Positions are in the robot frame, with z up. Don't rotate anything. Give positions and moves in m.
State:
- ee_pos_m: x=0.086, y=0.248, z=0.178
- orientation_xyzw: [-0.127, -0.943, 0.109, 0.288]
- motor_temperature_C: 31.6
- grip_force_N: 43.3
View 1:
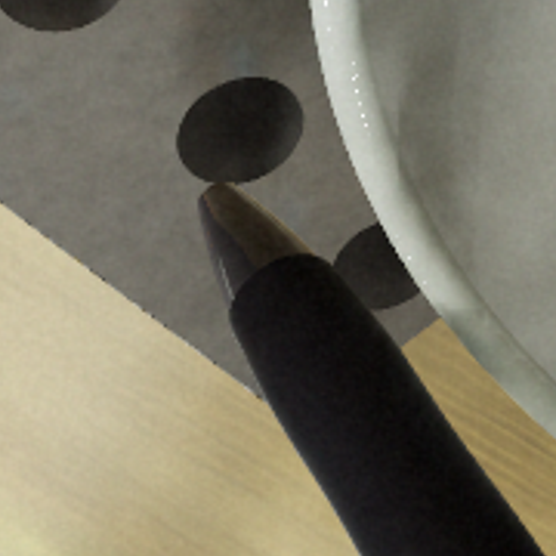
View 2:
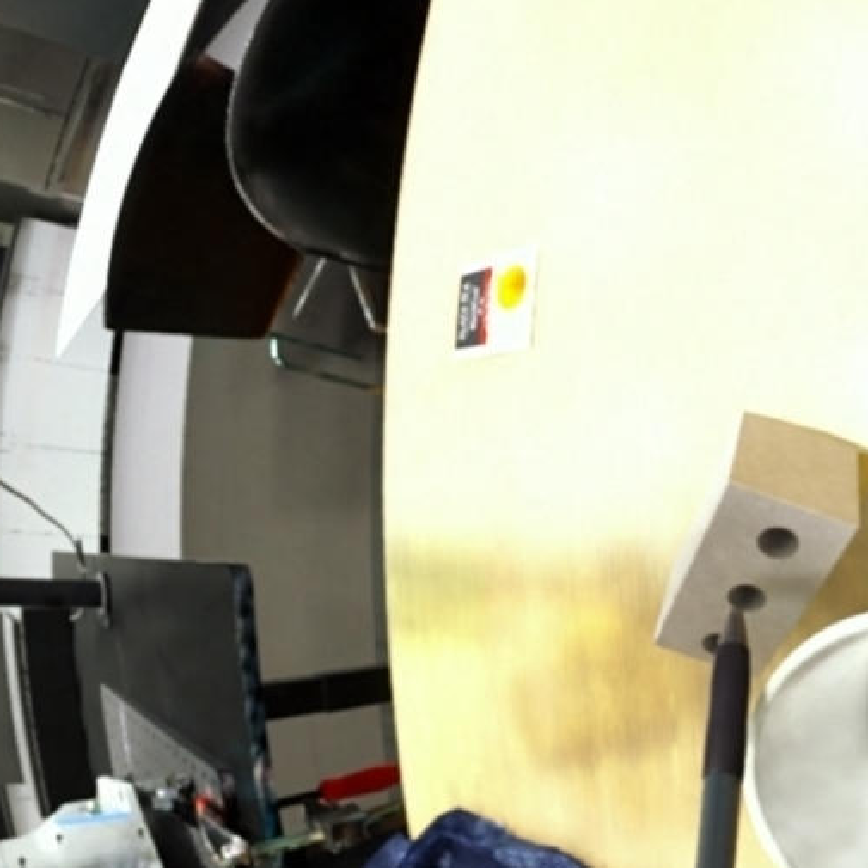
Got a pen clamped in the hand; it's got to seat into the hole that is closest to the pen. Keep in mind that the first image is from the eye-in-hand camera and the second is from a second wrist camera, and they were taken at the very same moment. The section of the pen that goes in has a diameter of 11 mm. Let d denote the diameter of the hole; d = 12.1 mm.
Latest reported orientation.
[-0.127, -0.943, 0.109, 0.288]
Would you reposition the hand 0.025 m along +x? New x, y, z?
x=0.111, y=0.248, z=0.178
